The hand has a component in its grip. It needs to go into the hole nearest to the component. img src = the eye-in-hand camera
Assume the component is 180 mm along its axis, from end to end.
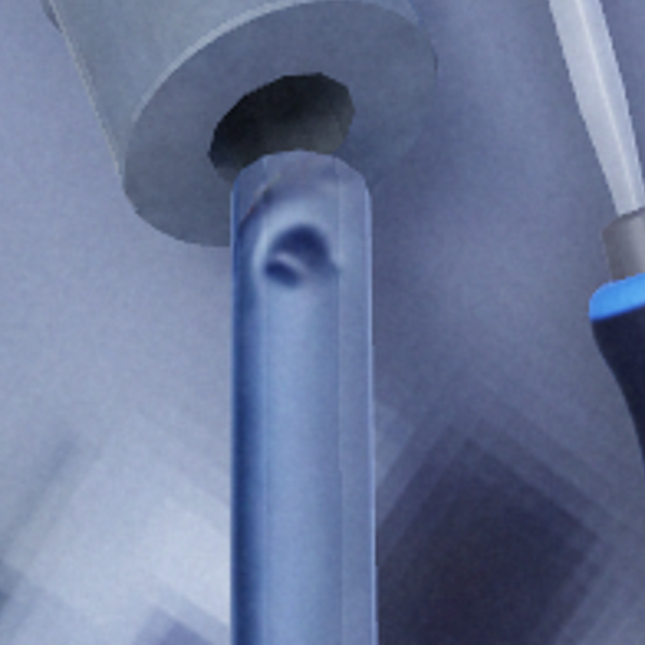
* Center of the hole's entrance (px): (282, 132)
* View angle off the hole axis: 55 degrees
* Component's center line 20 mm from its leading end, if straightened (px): (369, 365)
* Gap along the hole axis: 6.9 mm
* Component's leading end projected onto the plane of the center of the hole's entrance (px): (276, 139)

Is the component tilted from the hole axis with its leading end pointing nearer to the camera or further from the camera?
Further

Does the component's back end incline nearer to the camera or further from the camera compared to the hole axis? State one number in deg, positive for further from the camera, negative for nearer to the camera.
-5

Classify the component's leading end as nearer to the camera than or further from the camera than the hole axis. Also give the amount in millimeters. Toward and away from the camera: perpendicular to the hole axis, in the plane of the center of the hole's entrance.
0.6 mm further

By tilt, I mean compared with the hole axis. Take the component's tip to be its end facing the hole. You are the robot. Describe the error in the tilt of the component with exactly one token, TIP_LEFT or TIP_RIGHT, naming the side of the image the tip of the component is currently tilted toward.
TIP_RIGHT
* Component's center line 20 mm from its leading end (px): (301, 376)
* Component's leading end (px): (300, 196)
